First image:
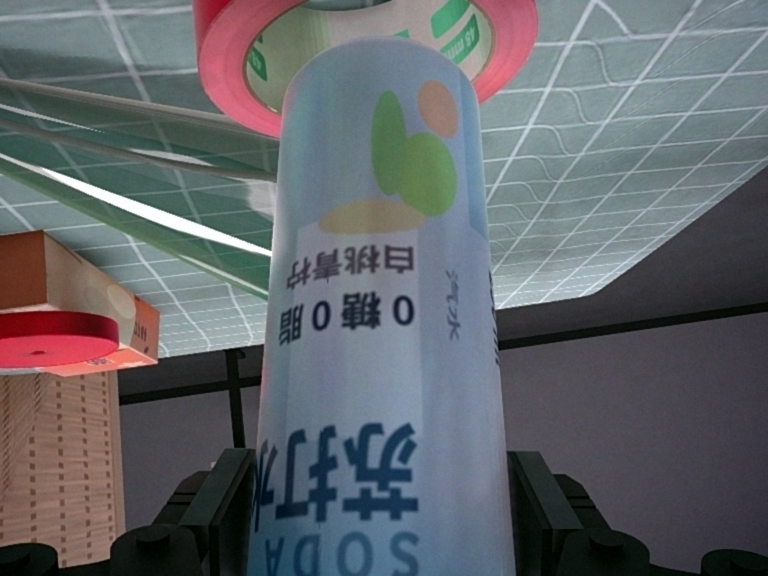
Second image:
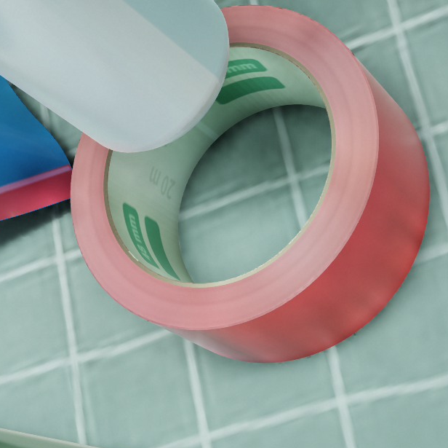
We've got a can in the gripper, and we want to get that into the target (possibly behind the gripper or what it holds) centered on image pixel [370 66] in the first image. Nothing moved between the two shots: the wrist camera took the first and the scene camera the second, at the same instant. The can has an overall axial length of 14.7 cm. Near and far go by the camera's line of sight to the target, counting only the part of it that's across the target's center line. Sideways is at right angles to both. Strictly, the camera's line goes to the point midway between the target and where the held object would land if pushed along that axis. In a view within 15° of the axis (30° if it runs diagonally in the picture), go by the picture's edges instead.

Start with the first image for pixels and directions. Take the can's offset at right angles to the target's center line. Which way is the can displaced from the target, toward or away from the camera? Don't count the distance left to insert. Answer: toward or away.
toward
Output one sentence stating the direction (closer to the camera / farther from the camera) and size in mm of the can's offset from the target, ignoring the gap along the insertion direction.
The can is 19 mm closer to the camera.
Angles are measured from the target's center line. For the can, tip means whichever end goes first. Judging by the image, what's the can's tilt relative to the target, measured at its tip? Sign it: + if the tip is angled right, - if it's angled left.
7°
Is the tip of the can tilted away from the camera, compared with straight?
Yes
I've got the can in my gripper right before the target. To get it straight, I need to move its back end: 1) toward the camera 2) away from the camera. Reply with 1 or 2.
2
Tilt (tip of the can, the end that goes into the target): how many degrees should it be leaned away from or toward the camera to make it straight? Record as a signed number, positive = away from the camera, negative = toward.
-12°
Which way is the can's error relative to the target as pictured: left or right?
Right
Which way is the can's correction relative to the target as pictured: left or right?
Left
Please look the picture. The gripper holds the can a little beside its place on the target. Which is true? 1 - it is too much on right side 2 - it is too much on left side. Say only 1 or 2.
1
